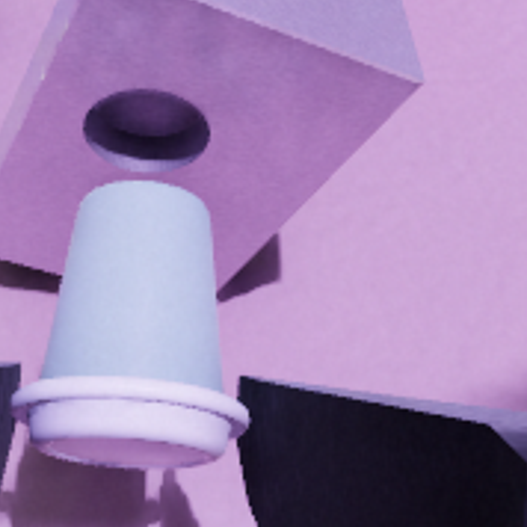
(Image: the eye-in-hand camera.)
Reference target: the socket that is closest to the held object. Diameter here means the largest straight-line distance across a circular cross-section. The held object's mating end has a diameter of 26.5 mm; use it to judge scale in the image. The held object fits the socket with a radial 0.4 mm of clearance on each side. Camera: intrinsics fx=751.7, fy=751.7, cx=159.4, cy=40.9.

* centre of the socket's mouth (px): (146, 133)
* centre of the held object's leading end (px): (144, 207)
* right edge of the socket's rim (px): (209, 138)
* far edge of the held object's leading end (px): (142, 233)
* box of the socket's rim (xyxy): [83, 89, 209, 172]
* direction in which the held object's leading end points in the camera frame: [0.05, -0.79, 0.61]
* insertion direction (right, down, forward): [0.05, -0.67, 0.74]
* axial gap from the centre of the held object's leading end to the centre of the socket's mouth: 22.2 mm
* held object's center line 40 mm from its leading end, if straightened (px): (126, 429)
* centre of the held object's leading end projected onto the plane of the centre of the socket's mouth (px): (151, 119)
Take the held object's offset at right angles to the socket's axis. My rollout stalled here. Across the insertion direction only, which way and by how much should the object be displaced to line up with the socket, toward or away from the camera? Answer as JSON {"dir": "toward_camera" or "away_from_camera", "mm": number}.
{"dir": "away_from_camera", "mm": 4.5}
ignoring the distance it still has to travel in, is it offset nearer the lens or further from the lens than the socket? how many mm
nearer the lens, 4.5 mm
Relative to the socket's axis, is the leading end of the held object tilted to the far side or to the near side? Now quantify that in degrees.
near side, 10°
